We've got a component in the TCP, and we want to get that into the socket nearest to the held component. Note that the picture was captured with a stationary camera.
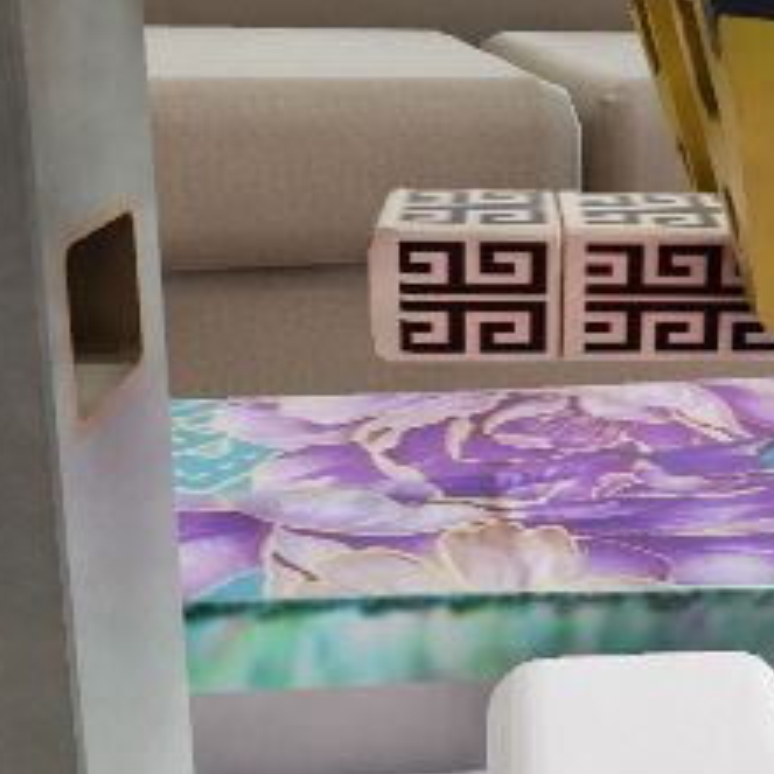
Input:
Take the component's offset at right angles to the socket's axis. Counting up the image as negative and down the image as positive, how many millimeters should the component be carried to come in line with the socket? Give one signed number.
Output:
+4 mm

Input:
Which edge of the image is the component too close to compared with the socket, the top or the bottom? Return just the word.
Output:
top
